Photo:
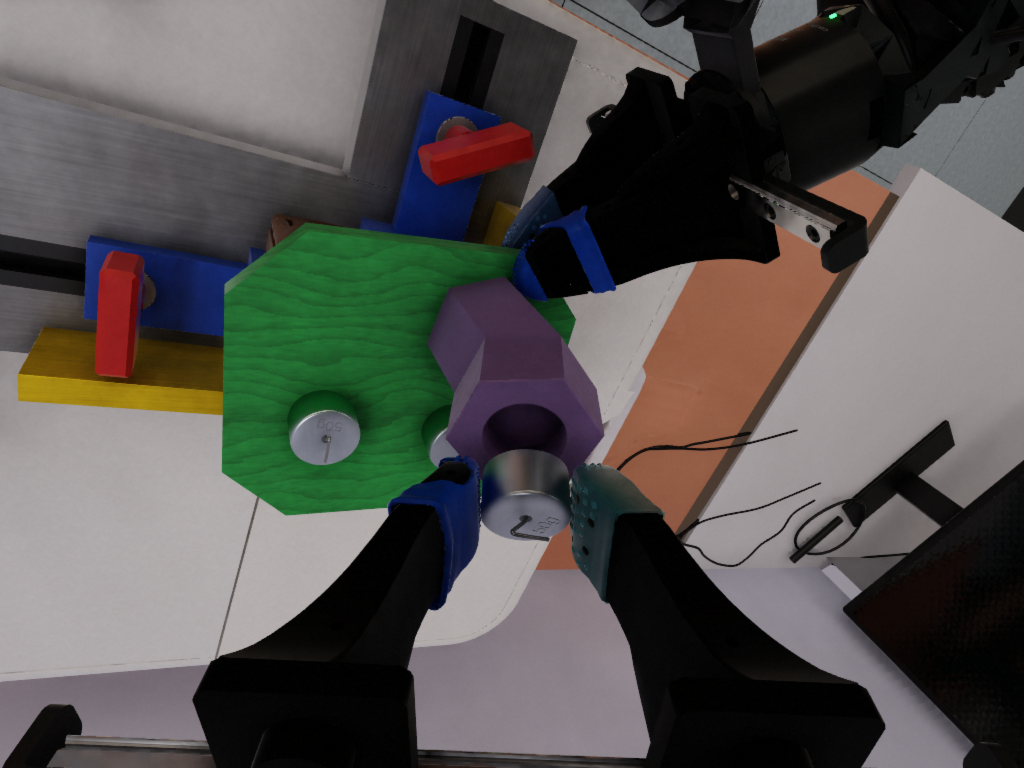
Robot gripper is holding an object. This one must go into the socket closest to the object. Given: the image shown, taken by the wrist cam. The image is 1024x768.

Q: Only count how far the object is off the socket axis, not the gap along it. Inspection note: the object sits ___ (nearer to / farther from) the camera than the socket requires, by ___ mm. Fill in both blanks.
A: Farther from, 5 mm

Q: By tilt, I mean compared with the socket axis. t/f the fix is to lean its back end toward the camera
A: true

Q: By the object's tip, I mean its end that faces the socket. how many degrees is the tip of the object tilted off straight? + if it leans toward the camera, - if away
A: +13°

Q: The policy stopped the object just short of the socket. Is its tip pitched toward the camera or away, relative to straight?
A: Its tip is pitched toward the camera.
